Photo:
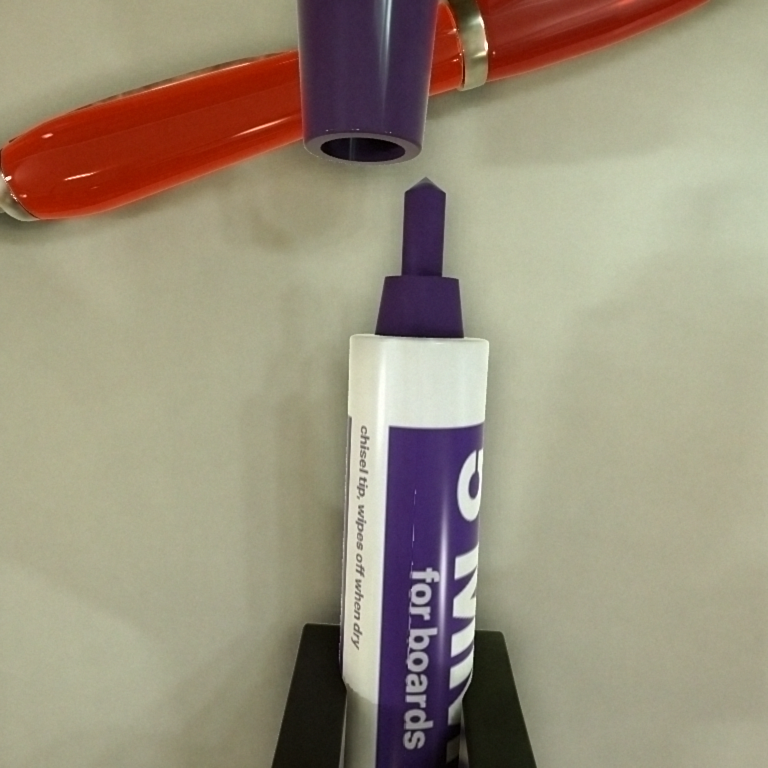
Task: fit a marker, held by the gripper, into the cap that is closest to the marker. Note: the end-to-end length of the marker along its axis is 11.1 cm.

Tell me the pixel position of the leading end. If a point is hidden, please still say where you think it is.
(425, 176)

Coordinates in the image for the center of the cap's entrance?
(363, 150)

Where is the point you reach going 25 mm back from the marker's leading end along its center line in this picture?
(417, 385)

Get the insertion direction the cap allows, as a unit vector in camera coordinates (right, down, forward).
[0.04, -0.99, -0.11]

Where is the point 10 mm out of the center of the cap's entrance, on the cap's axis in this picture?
(360, 228)

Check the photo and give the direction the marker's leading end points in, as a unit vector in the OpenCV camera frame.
[0.04, -0.99, -0.11]

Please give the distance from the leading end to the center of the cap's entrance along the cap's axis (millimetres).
4.9

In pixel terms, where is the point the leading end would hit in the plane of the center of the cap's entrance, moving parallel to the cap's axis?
(427, 133)

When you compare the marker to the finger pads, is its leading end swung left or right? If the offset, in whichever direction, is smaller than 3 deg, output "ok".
ok

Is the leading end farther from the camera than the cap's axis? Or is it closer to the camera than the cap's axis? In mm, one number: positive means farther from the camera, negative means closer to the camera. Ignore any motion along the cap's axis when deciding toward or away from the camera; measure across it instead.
-8.0

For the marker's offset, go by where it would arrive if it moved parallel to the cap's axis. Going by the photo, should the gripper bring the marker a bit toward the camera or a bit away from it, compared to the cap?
A bit away from the camera, 8.0 mm.

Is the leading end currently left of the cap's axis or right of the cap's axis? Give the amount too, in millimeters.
8.0 mm right

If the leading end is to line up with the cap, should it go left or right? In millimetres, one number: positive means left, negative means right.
8.0

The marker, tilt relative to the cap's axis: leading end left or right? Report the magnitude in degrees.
0.0 deg

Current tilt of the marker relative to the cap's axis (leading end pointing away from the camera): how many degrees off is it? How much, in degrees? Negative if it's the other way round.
0.3

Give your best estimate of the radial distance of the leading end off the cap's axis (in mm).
11.3
